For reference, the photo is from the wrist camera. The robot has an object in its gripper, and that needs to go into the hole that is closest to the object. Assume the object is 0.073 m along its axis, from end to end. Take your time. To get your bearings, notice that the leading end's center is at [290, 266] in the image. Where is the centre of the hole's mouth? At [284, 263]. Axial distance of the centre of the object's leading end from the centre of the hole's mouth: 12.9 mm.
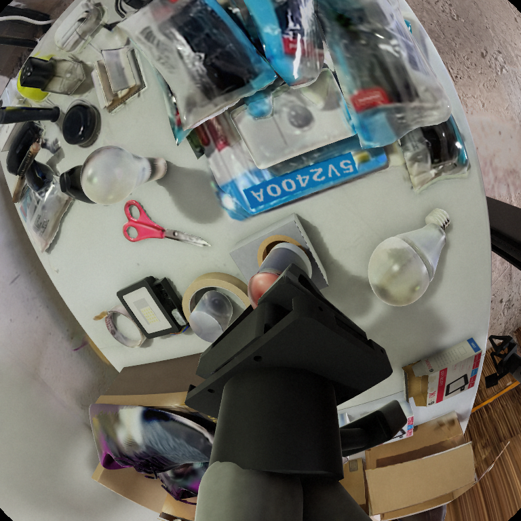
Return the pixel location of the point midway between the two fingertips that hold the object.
[280, 284]
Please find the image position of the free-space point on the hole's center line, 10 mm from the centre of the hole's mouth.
[283, 267]
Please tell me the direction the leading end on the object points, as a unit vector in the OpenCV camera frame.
[0.29, -0.34, 0.90]
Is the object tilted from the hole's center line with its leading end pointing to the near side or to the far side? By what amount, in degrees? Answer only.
Far side, 3°
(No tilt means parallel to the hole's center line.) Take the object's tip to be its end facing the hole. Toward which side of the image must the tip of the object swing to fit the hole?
Left
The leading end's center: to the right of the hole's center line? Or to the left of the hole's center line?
Right
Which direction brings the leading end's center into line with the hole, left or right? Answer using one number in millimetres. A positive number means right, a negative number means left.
-6
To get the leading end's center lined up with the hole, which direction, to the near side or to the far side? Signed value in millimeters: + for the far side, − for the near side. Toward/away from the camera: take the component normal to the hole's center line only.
3
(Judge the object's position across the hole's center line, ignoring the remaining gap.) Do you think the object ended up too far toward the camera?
Yes
